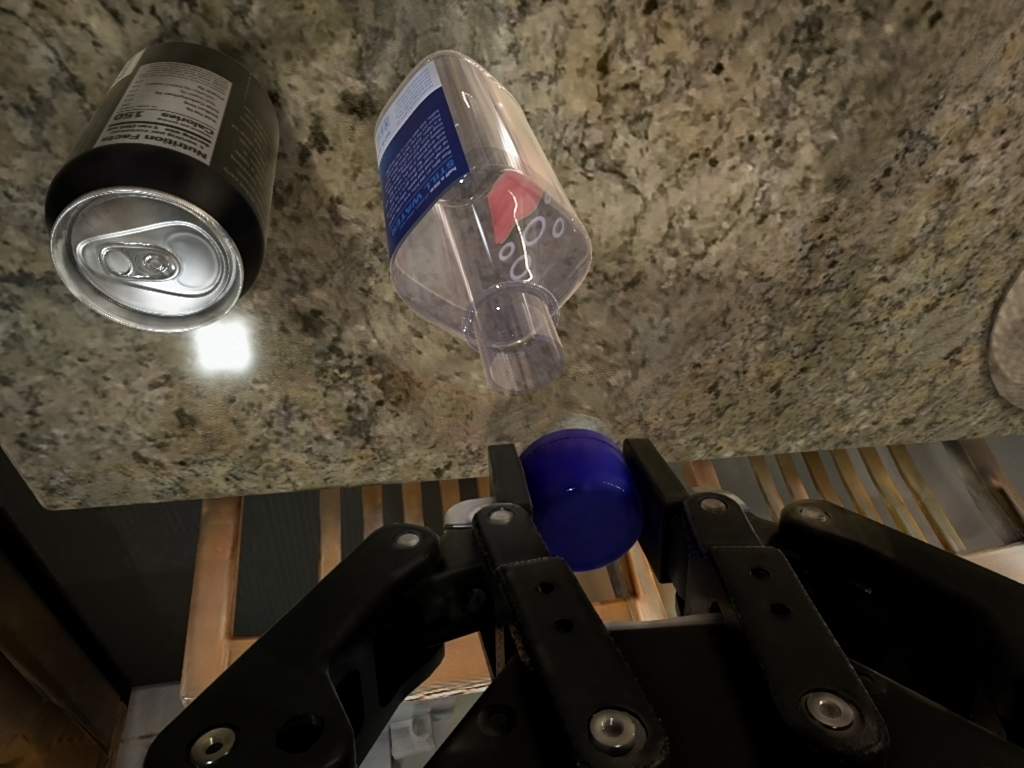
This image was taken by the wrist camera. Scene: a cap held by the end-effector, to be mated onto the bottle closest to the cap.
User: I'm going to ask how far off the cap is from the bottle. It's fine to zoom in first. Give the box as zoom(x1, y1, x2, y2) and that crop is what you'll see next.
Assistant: zoom(350, 240, 710, 600)
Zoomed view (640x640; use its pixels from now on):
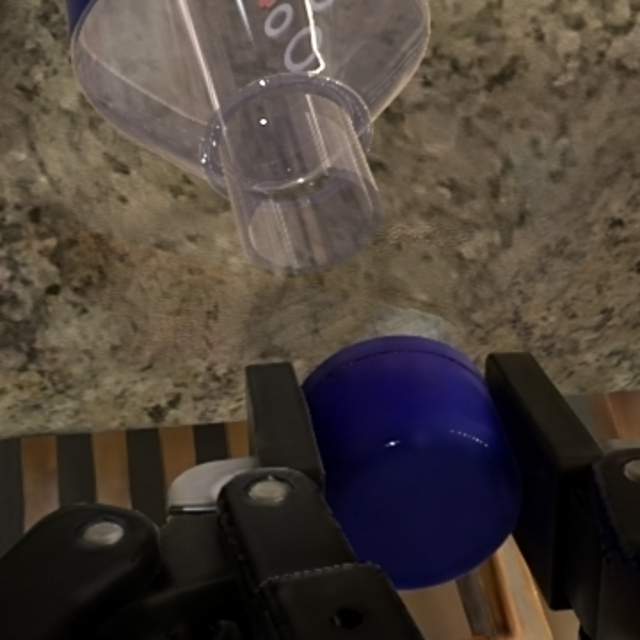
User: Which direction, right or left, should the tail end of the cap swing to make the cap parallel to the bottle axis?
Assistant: right
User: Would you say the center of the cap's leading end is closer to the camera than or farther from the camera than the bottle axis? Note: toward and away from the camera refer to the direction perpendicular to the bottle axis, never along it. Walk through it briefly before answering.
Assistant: Leading end at (389, 418), bottle at (311, 223)
Gap along the axis ≈ 37.8 mm
Pushed straight on, it lands at (332, 245)
Its miss has a component of 27.9 px farther from the camera
Scale that way ≈ 3.96 px/mm
Offset = 27.9 / 3.96 = 7.0 mm
Answer: farther
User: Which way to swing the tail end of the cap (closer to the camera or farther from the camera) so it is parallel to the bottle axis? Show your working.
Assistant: If it were straight, the cap would be seen about 57° from end-on
It's seen about 40° from end-on
Its tail end leans 57 - 40 = 17° closer to the camera, so its leading end points farther from the camera
Answer: farther
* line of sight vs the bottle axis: 46°
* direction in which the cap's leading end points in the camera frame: [-0.10, -0.50, 0.86]
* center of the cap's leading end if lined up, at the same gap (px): (366, 397)
